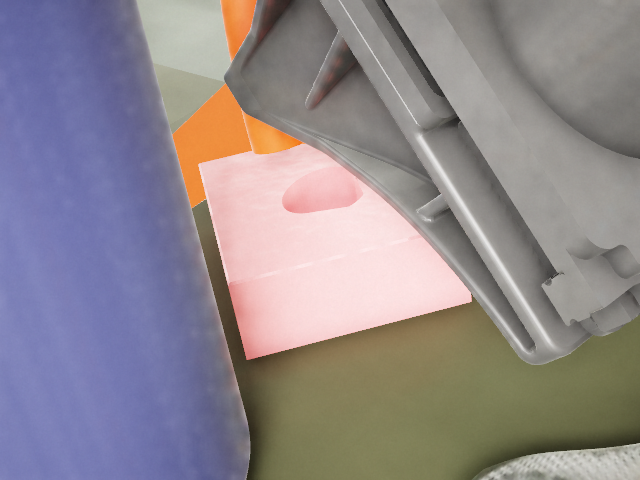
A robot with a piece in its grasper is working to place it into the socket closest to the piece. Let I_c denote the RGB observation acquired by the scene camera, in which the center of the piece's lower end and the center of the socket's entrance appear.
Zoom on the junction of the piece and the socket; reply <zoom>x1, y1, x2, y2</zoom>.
<zoom>230, 20, 480, 270</zoom>
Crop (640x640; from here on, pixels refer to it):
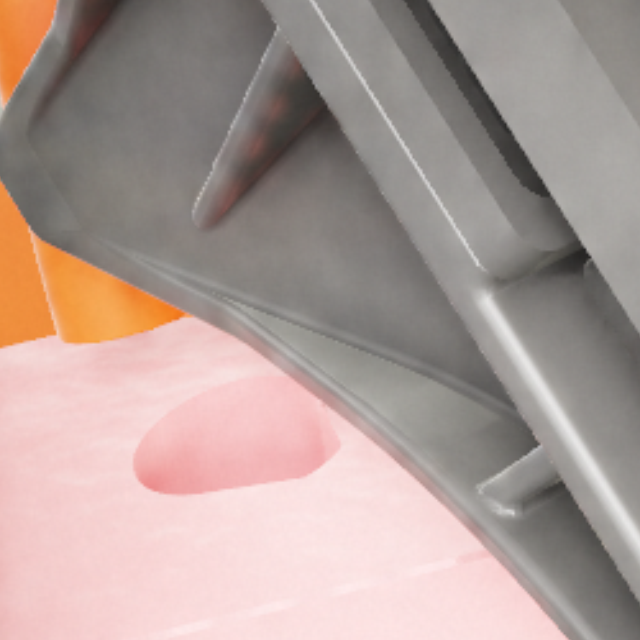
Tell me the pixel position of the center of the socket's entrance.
(234, 435)
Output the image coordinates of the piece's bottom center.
(152, 310)
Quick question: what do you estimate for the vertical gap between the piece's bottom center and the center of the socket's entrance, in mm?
15.4
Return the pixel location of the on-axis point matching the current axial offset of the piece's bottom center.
(213, 315)
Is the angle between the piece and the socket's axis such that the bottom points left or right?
right
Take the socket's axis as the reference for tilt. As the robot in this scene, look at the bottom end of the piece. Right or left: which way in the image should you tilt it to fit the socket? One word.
left
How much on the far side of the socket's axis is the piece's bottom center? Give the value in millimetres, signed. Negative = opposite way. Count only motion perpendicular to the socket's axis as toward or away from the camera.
3.6
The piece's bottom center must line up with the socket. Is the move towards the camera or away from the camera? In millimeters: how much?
3.6 mm towards
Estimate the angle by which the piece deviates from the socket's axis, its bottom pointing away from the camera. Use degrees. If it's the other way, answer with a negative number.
-15.0
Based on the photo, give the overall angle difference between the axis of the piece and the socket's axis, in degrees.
15.3
